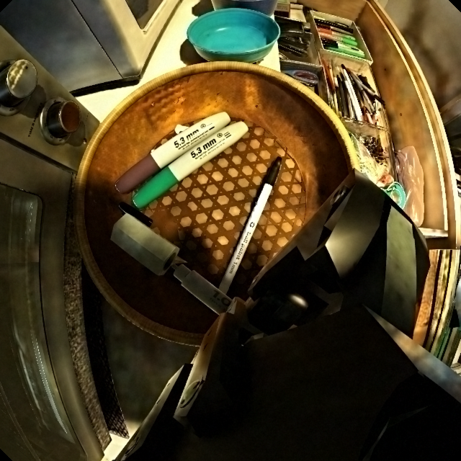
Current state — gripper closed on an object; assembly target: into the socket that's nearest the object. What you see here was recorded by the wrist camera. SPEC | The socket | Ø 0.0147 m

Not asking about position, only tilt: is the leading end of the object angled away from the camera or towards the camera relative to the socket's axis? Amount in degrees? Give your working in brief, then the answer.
If it were straight, the object would be seen about 78° from end-on
It's seen about 71° from end-on
Its back end leans 78 - 71 = 7° towards the camera, so its leading end points away from the camera
Final answer: away, 7 deg
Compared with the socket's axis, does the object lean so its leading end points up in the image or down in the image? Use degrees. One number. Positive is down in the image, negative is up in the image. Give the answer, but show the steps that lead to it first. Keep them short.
Leading end at (172, 264)
30 mm back along its center line: (208, 295)
If it were straight, that would be at (212, 290)
The difference has a component of 5.6 px down in the image
At about 1.61 px/mm, that's 5.6 / 1.61 = 3.5 mm
Its back end leans asin(3.5 / 30) = 7° that way, so its leading end points up in the image
Final answer: -7
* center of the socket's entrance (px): (169, 261)
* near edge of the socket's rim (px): (167, 260)
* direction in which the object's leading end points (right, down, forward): [-0.79, -0.58, 0.22]
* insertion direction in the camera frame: [-0.85, -0.53, 0.07]
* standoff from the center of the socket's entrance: 3.0 mm
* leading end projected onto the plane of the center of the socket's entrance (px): (168, 261)
